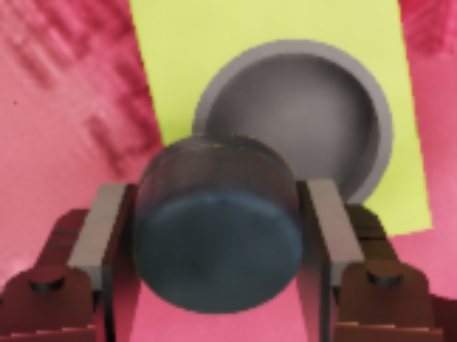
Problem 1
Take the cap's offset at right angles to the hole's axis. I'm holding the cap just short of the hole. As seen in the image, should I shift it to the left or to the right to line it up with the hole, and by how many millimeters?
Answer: To the right, 15.8 mm

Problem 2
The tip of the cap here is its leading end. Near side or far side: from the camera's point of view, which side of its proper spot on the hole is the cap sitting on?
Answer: Far side

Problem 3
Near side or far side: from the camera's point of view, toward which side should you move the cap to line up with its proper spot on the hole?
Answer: Near side

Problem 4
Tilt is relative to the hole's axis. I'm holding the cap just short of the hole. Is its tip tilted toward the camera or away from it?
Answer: Toward the camera.

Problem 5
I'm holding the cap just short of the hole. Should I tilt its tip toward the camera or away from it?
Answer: Away from the camera.

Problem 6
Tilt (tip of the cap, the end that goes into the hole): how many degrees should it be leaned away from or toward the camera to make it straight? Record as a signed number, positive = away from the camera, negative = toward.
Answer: 19°
